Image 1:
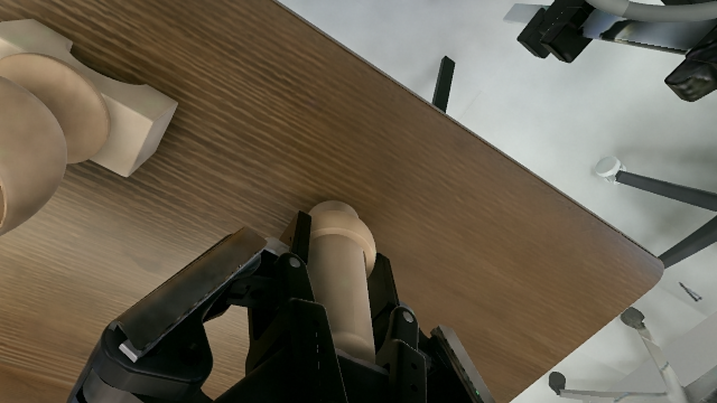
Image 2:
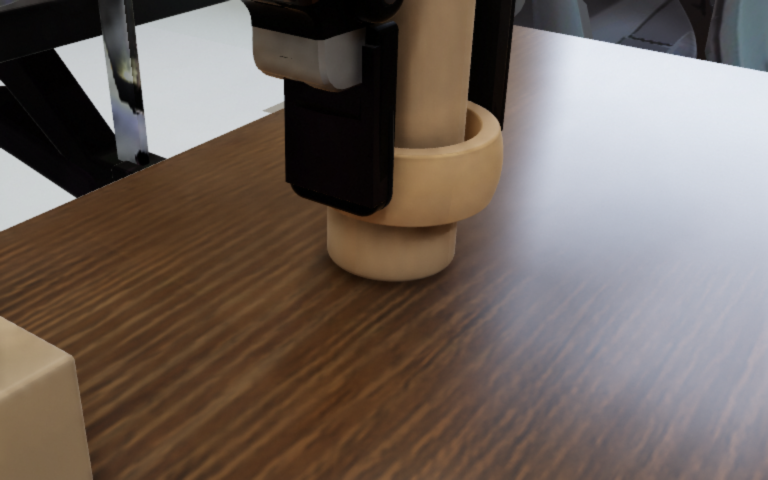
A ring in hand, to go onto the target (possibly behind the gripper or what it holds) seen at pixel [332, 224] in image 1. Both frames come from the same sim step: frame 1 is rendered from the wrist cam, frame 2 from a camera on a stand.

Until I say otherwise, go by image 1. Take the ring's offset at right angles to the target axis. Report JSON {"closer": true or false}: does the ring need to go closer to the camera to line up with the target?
{"closer": true}
